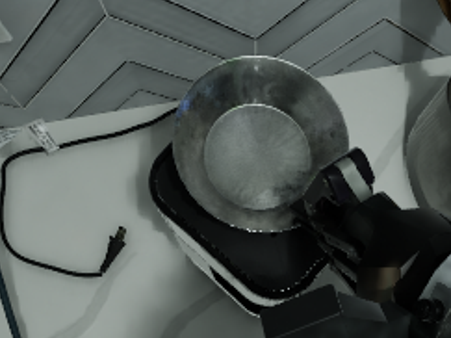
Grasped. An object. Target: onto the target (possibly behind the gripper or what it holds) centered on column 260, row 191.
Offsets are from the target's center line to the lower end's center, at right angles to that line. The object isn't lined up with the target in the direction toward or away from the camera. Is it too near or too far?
Too far
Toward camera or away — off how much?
20.9 mm away from the camera.
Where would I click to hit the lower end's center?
(257, 158)
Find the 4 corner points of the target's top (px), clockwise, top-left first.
(242, 75), (382, 194), (278, 312), (138, 189)
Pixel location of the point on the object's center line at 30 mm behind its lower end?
(261, 142)
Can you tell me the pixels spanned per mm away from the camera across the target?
1.2
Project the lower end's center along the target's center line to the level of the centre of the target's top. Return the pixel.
(257, 167)
